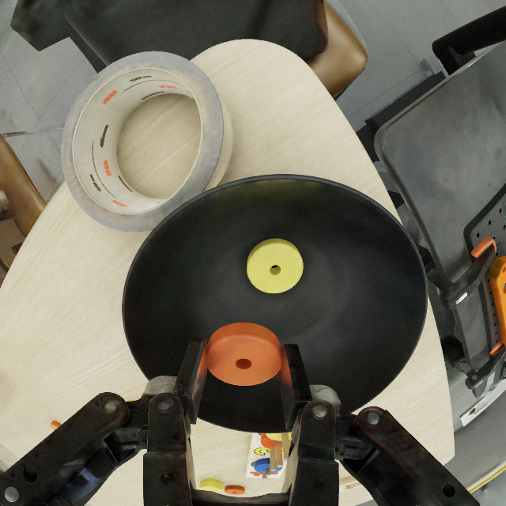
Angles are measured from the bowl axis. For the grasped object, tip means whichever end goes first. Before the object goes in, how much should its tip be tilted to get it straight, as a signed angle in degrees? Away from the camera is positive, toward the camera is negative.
+4°
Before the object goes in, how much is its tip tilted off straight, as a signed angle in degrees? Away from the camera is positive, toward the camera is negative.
-4°
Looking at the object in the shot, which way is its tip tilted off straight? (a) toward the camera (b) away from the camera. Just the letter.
a
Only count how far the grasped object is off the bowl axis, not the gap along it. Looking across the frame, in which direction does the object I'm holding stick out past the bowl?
To the left.
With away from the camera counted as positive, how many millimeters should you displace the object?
3.7 mm
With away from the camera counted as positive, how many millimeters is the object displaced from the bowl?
-3.7 mm
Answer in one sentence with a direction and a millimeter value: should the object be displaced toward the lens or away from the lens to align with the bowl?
It should be displaced 3.7 mm away from the lens.
